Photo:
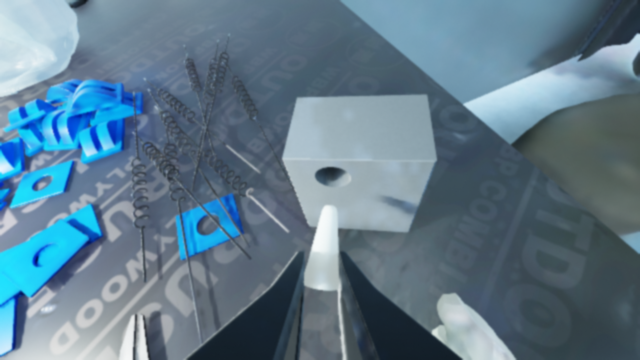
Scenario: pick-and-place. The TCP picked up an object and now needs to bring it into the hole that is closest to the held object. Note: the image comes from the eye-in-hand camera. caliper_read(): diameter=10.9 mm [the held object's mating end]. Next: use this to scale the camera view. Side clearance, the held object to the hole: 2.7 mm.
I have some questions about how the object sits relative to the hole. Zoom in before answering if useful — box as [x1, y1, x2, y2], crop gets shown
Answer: [260, 130, 430, 300]
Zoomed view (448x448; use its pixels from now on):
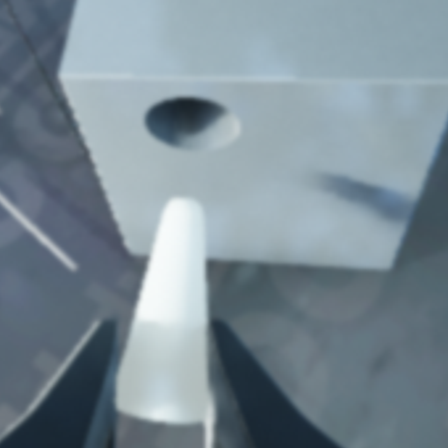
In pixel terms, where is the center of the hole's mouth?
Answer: (192, 125)
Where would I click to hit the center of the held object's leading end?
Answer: (185, 198)
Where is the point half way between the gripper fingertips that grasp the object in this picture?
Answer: (161, 350)
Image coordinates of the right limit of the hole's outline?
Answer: (239, 130)
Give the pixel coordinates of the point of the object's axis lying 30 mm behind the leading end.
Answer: (162, 388)
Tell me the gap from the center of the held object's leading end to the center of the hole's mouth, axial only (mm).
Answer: 13 mm
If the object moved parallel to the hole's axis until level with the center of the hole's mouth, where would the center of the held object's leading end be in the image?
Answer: (192, 133)
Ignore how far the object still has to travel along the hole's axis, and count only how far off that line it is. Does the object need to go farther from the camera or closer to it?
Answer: Closer to the camera, by 3 mm.
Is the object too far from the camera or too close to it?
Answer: Too far from the camera, by 3 mm.
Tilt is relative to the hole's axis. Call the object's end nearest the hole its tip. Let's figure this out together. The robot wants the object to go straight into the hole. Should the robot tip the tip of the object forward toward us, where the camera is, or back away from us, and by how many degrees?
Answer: Back away from us, 22 degrees.
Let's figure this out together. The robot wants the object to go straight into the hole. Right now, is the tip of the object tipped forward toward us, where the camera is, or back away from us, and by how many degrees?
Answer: Forward toward us, 22 degrees.
